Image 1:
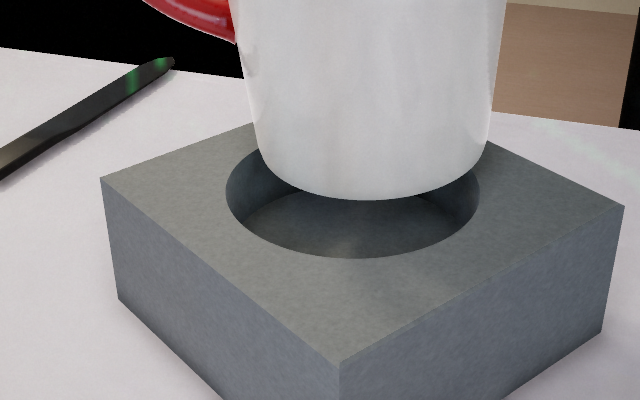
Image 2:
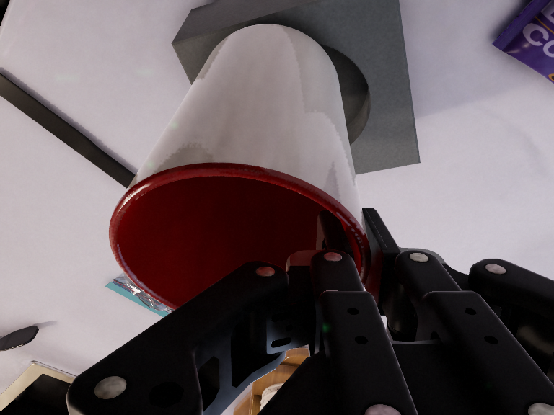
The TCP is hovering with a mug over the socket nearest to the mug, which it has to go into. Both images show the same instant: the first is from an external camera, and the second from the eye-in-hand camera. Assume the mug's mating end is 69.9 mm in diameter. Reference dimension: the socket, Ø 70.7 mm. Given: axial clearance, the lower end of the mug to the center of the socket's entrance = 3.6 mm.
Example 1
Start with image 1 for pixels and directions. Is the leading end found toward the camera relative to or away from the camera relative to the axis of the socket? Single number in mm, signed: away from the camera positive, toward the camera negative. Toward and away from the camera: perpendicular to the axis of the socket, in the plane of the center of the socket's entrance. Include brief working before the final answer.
Image 1: leading end at (371, 142), socket at (352, 185)
Image 2: leading end at (271, 87), socket at (301, 107)
Let g be the gap along the axis, d the offset away from image 1's camera, and s the offset to the right in image 1
s ≈ 5.4 mm
In image 1 it looks 12.9 mm out along the axis: 0.86 g + 0.51 d - 0.01 s = 12.9
In image 2 it looks -15.8 mm across the axis (right is positive): -0.93 d + 0.38 s = -15.8
Solving: g = 3.7 mm, d = 19.2 mm
Answer: 19.2

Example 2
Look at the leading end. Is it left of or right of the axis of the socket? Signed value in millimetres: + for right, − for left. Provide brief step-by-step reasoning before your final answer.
Leading end at (371, 142), socket at (352, 185)
Gap along the axis ≈ 3.6 mm
Pushed straight in, it lands at (371, 152)
Its miss has a component of 18.8 px right
Scale that way ≈ 3.47 px/mm
Offset = 18.8 / 3.47 = 5.4 mm
Answer: 5.4

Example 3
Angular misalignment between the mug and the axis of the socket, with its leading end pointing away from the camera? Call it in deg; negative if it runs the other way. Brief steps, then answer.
Leading end at (371, 142)
30 mm back along its center line: (368, 47)
If it were straight, that would be at (374, 46)
The difference has a component of 0.6 px toward the camera
At about 1.39 px/mm, that's 0.6 / 1.39 = 0.4 mm
Its tail end leans asin(0.4 / 30) = 1° that way, so its leading end points away from the camera
Answer: 1

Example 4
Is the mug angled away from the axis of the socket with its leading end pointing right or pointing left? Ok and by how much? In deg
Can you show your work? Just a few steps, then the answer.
Leading end at (371, 142)
30 mm back along its center line: (368, 47)
If it were straight, that would be at (374, 46)
The difference has a component of 5.2 px left
At about 3.61 px/mm, that's 5.2 / 3.61 = 1.4 mm
Its tail end leans asin(1.4 / 30) = 3° that way, so its leading end points right
Answer: right, 3°
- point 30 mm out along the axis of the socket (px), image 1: (353, 87)
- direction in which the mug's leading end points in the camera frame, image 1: [0.06, 0.84, 0.53]
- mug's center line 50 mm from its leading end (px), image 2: (259, 152)
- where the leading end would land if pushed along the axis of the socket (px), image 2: (271, 84)

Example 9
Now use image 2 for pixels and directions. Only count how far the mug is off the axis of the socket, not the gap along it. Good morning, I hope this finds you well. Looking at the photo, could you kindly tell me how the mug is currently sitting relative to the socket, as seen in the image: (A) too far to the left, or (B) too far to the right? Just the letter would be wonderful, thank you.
A

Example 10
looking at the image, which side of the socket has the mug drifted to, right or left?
left

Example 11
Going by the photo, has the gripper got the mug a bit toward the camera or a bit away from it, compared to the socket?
A bit toward the camera, 11.2 mm.

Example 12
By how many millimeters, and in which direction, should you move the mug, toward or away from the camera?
11.2 mm away from the camera
